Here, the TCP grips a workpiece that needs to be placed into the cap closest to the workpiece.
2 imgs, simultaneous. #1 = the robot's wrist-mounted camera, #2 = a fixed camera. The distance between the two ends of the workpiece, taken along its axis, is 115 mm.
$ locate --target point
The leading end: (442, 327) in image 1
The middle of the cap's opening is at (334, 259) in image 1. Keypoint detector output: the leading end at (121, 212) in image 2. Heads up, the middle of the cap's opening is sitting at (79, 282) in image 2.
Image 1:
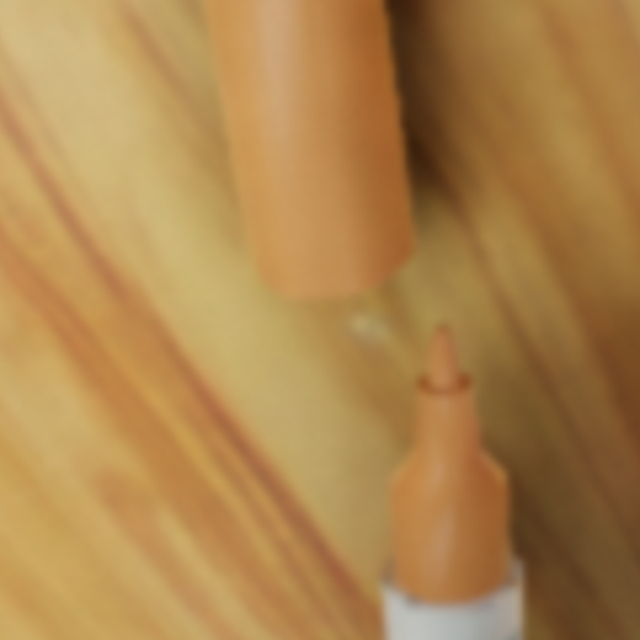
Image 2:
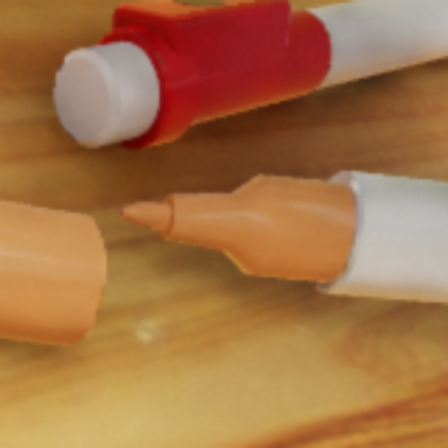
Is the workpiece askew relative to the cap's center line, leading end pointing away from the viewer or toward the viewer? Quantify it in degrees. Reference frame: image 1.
Away, 7°
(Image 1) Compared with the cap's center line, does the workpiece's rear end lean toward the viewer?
Yes
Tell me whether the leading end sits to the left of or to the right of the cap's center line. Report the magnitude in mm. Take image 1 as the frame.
Right, 7.7 mm
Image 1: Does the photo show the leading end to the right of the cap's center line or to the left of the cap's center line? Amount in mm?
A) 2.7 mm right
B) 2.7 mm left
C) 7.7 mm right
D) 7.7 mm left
C
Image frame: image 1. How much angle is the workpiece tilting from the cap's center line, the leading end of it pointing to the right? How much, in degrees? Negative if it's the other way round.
4
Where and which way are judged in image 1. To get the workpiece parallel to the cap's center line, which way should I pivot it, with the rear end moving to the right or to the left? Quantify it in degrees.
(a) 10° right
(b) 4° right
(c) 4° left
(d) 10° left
b
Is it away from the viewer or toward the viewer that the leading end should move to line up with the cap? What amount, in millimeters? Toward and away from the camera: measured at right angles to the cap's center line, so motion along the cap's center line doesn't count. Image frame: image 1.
Away, 3.7 mm
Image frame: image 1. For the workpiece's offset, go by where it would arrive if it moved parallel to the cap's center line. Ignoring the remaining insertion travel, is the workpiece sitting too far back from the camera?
No.
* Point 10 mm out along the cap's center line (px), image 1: (352, 361)
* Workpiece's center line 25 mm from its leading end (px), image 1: (452, 577)
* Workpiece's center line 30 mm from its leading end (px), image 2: (380, 237)
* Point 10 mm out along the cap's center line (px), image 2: (167, 295)
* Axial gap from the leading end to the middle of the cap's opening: 5.5 mm
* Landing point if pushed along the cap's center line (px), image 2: (72, 204)
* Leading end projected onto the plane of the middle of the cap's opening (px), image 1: (436, 268)
